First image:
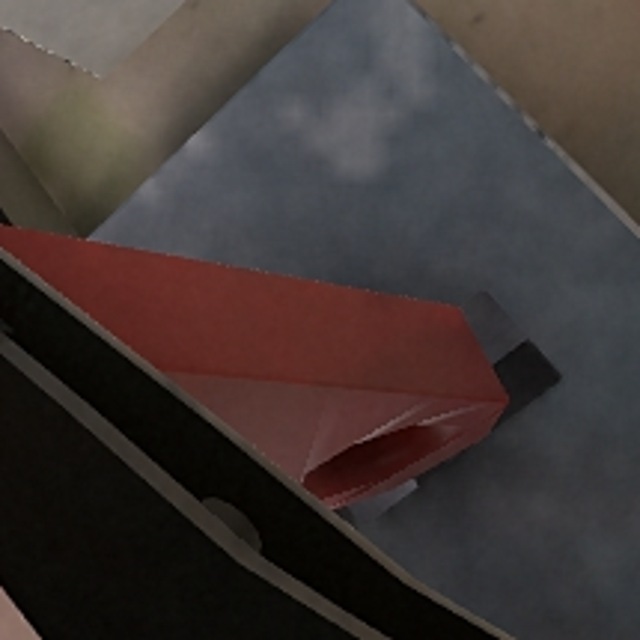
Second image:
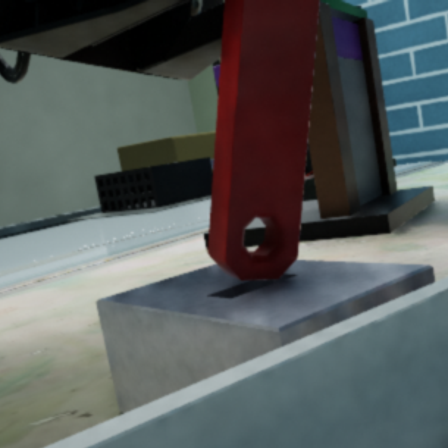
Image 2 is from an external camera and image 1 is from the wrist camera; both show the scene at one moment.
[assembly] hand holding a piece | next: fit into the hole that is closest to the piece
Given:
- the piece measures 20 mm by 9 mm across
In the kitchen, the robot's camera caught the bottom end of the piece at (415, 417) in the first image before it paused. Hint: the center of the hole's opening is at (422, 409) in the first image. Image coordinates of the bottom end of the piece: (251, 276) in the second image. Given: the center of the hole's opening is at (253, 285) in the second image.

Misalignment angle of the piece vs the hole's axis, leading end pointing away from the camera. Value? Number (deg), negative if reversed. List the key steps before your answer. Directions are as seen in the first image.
If it were straight, the piece would be seen about 17° from end-on
It's seen about 31° from end-on
Its rear end leans 31 - 17 = 14° away from the camera, so its leading end points toward the camera
Answer: -14

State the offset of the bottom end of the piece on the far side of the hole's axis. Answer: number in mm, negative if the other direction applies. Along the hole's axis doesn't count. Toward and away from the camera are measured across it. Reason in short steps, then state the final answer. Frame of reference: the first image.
The first image: leading end at (415, 417), hole at (422, 409)
The second image: leading end at (251, 276), hole at (253, 285)
Let g be the gap along the axis, d the offset away from the first image's camera, and s the offset downward in the first image
s ≈ 0.7 mm
In the first image it looks 0.5 mm out along the axis: 0.28 g + 0.96 d - 0.01 s = 0.5
In the second image it looks 2.1 mm out along the axis: 0.98 g - 0.04 d + 0.2 s = 2.1
Solving: g = 2.0 mm, d = -0.1 mm
Answer: -0.1

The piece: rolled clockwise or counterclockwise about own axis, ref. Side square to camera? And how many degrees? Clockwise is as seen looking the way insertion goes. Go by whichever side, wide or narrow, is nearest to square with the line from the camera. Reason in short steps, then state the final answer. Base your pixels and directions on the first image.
Across its leading end, its midline runs from (392, 372) to (439, 464)
Square to the camera, that would run from (418, 364) to (411, 470)
So it's rolled about 33° counterclockwise
Answer: 33° counterclockwise

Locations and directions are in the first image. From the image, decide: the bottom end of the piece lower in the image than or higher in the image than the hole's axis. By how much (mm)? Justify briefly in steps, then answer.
Leading end at (415, 417), hole at (422, 409)
Gap along the axis ≈ 2.0 mm
Pushed straight in, it lands at (422, 418)
Its miss has a component of 8.4 px down in the image
Scale that way ≈ 11.58 px/mm
Offset = 8.4 / 11.58 = 0.7 mm
Answer: 0.7 mm lower

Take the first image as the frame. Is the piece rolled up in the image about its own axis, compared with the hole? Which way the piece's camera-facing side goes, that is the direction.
no

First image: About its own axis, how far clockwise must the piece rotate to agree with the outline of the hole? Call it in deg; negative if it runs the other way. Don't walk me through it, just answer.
-10
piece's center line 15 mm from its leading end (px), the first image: (310, 409)
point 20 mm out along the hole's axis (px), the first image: (342, 397)
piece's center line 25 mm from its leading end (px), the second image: (259, 172)
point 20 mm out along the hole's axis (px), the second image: (238, 202)
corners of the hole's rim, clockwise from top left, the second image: (205, 295), (272, 273), (298, 274), (230, 298)
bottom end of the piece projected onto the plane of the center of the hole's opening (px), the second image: (253, 284)
